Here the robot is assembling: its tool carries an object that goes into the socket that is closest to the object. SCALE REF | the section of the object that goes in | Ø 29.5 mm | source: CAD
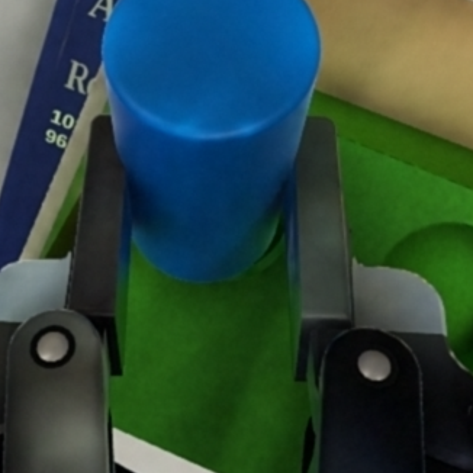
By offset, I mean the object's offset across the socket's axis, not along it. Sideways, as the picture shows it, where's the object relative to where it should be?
Too far left
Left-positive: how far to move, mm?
-4 mm
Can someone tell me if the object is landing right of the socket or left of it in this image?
It's landing left of it.
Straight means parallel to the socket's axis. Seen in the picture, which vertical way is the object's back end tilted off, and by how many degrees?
Up, 26°
